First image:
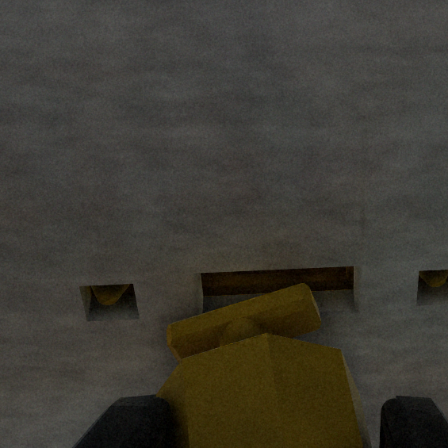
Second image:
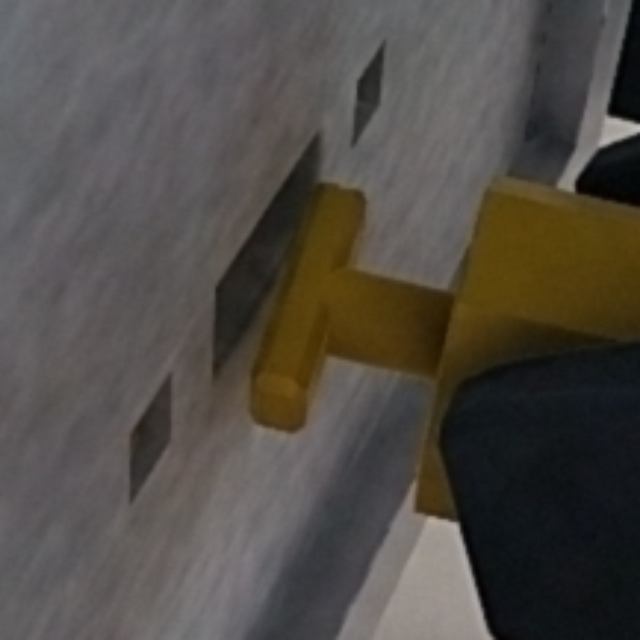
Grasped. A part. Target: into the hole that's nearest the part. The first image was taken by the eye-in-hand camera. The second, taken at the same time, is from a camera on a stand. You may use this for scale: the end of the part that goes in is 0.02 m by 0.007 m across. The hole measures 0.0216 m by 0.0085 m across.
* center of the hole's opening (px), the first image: (278, 295)
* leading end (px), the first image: (242, 313)
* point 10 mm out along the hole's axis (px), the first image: (279, 352)
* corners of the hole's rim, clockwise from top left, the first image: (196, 276), (356, 269), (355, 312), (202, 319)
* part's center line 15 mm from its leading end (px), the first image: (256, 408)
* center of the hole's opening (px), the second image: (270, 249)
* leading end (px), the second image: (281, 298)
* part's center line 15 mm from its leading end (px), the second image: (471, 344)
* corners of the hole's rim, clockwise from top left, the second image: (321, 129), (315, 214), (215, 375), (219, 288)
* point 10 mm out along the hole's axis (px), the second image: (389, 283)
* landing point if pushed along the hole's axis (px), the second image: (246, 287)
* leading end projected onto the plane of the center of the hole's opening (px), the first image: (242, 297)
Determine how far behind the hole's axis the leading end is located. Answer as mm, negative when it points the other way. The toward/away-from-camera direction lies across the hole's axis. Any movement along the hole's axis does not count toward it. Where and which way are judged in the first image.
0.4
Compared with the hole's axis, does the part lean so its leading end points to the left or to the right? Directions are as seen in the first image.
left
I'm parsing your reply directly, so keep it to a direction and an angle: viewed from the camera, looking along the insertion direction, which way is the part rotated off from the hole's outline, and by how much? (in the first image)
counterclockwise 14°
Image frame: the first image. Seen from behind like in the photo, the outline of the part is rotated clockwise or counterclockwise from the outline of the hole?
counterclockwise
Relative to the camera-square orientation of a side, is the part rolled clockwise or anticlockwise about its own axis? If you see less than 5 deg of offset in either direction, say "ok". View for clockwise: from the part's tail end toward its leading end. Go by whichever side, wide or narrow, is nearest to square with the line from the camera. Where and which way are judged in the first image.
anticlockwise
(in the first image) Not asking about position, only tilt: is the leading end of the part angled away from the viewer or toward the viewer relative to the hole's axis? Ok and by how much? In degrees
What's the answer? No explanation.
toward, 2 deg
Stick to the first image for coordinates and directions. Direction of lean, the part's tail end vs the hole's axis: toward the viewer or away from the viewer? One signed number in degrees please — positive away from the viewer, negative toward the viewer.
2
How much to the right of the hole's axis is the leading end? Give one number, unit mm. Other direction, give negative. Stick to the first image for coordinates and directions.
-4.9
